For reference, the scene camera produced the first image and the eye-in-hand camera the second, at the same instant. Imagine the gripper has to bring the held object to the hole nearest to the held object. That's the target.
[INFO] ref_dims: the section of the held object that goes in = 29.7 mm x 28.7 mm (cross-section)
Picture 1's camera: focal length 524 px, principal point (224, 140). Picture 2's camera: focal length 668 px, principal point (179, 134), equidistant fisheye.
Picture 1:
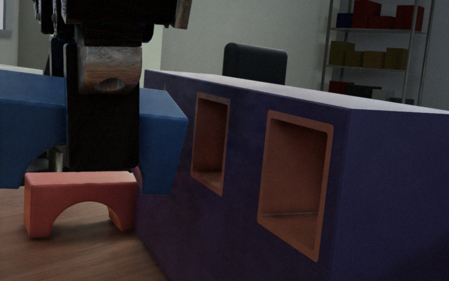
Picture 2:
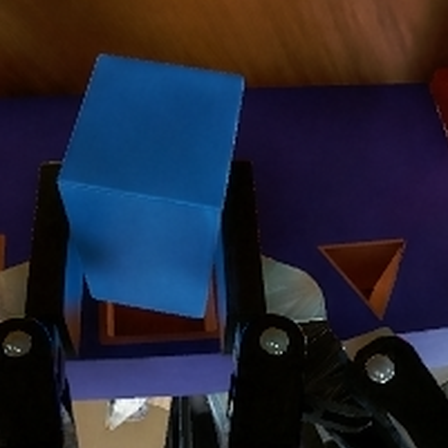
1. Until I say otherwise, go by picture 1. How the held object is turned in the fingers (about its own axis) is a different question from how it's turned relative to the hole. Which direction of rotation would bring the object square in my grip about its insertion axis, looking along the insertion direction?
Counterclockwise
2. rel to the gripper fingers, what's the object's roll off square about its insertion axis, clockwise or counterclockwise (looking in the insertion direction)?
clockwise
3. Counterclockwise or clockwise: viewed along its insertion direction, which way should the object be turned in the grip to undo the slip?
It should be turned counterclockwise in the grip.
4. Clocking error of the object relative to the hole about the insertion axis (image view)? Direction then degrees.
CW 15 deg
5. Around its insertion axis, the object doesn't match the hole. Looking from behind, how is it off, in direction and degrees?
Clockwise by 15°
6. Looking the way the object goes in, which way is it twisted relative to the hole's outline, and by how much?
Clockwise, 15°
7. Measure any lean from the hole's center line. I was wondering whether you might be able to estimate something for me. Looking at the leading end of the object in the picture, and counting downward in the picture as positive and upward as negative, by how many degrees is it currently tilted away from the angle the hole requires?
+4°
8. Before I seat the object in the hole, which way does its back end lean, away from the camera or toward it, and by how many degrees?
Toward the camera, by 2 degrees.
